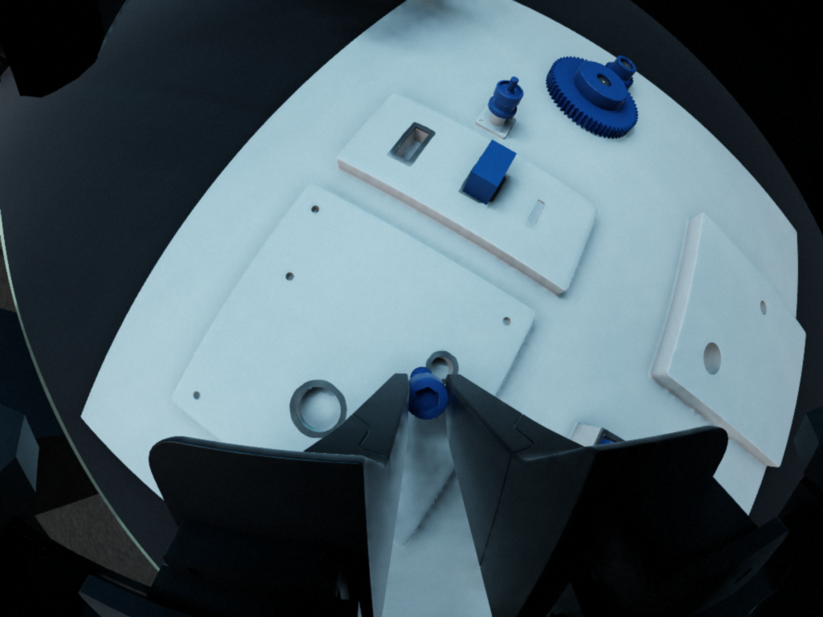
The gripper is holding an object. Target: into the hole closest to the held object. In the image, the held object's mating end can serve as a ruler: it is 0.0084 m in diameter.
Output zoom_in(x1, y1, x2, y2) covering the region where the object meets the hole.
zoom_in(360, 310, 480, 430)
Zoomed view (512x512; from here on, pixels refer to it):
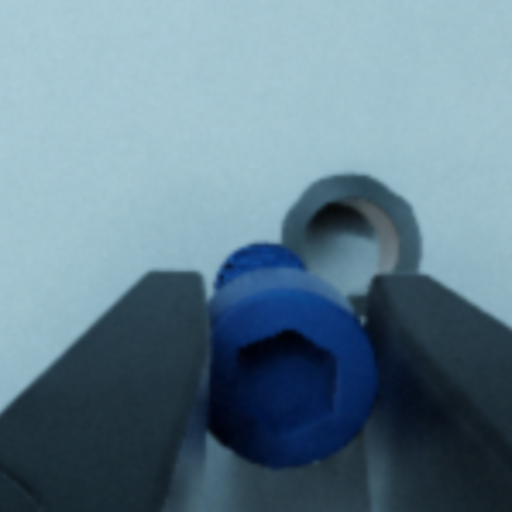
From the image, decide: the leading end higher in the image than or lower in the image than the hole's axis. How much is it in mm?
Lower, 4 mm
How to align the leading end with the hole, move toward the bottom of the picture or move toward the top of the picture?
Up
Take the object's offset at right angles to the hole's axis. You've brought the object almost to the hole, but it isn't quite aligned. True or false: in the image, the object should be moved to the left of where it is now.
False
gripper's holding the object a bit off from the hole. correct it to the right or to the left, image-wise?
to the right
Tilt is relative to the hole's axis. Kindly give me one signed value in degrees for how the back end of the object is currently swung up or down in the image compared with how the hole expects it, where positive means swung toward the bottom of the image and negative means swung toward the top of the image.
+12°
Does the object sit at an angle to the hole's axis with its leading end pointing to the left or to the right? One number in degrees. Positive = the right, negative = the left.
3
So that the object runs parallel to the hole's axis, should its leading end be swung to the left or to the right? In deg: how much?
Left, 3°
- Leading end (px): (262, 288)
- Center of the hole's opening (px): (351, 246)
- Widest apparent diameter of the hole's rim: 100 px
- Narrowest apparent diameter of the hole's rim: 97 px
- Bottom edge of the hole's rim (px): (351, 297)
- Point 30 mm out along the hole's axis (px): (426, 233)
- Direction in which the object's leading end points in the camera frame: [-0.03, -0.02, 1.00]
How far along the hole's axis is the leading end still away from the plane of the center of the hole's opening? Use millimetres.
Unclear when looking along the axis: probably 0 to 15 mm. A side view would help.
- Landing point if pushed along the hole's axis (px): (258, 288)
